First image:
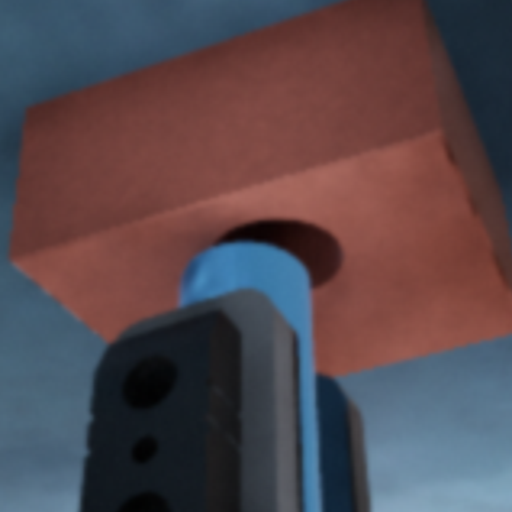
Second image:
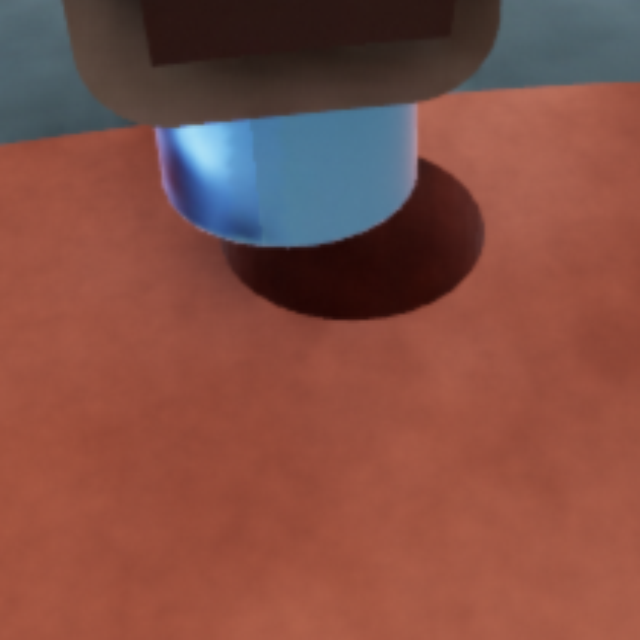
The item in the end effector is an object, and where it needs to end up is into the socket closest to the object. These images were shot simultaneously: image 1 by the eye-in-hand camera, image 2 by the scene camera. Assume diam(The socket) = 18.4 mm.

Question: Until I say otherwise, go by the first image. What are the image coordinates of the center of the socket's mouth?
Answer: (276, 259)

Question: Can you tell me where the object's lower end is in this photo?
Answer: (245, 282)

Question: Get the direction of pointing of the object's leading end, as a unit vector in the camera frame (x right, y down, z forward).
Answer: [-0.07, -0.80, 0.60]

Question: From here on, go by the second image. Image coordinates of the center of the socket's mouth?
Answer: (352, 225)

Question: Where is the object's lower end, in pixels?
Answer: (290, 175)

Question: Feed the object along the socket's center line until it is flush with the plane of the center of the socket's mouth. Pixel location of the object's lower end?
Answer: (293, 215)

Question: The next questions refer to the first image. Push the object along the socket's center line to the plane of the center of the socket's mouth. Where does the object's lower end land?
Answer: (245, 260)

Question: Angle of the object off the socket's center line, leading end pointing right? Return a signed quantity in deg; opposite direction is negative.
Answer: 1.1

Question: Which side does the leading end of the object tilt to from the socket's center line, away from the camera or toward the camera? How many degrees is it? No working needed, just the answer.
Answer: 5.1° away

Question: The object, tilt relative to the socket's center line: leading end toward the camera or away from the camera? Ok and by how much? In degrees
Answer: 5.1° away

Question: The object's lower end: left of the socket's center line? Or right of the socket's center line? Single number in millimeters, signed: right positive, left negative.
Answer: -4.3

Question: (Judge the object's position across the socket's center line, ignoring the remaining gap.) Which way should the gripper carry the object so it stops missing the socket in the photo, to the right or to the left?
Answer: It should carry it to the right.

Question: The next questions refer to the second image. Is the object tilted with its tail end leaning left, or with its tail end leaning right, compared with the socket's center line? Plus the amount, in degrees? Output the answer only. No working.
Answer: 0.5° right

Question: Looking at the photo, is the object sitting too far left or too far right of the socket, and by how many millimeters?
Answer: Too far left, 4.0 mm

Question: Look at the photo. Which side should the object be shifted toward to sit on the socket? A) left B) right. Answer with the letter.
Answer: B
